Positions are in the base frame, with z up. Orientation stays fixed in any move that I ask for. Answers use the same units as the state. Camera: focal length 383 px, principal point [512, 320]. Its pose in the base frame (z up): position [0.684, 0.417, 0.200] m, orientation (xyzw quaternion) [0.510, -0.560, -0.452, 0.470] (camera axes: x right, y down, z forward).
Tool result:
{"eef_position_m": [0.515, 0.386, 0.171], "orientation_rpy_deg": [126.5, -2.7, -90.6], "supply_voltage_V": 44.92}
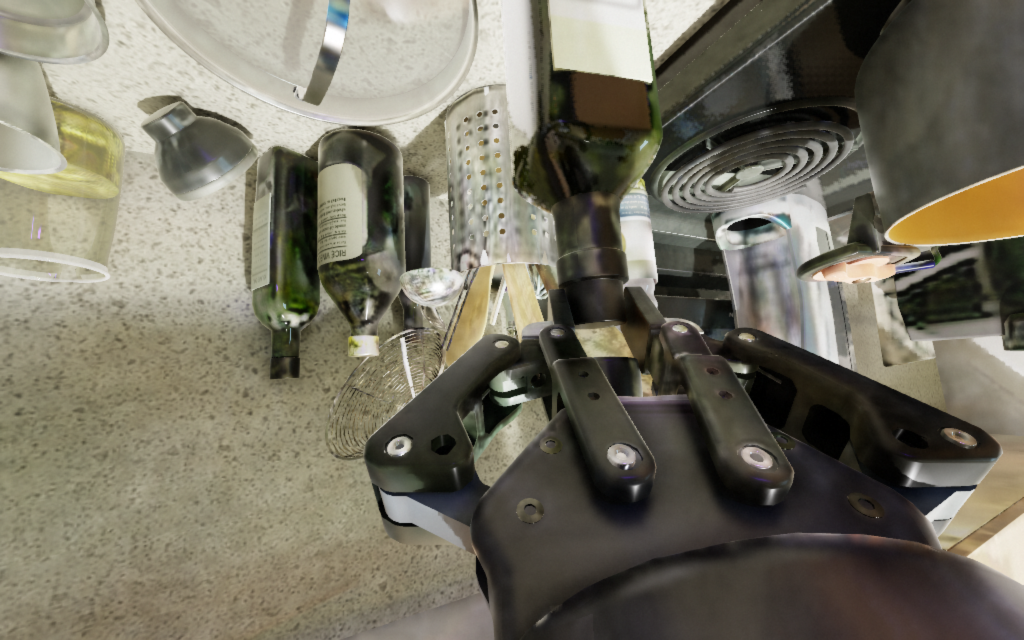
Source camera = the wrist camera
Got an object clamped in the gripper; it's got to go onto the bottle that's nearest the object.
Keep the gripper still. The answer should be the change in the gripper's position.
[0.000, 0.000, 0.000]
